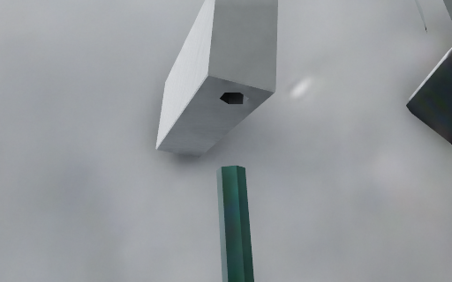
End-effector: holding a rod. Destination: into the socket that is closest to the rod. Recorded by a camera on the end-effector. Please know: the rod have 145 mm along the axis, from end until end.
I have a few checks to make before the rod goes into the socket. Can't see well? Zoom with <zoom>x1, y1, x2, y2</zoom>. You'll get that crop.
<zoom>80, 32, 330, 282</zoom>
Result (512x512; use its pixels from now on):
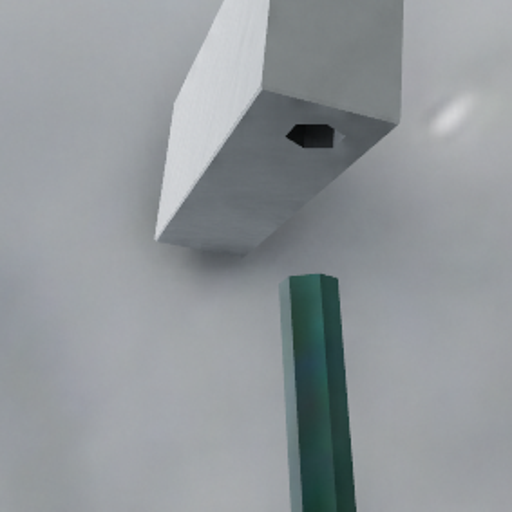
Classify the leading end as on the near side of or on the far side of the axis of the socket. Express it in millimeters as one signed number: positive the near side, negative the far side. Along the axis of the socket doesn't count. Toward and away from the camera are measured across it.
-0.4
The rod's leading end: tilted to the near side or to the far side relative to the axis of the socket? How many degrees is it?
2° to the near side
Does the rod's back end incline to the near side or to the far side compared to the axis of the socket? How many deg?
2° to the far side
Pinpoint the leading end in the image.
(308, 280)
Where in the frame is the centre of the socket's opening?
(315, 136)
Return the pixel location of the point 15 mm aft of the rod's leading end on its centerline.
(315, 395)
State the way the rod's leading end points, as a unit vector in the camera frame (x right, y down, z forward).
[-0.06, -0.95, 0.31]
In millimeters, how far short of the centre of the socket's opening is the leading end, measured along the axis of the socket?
21.2 mm
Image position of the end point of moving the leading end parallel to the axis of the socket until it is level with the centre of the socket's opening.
(317, 138)
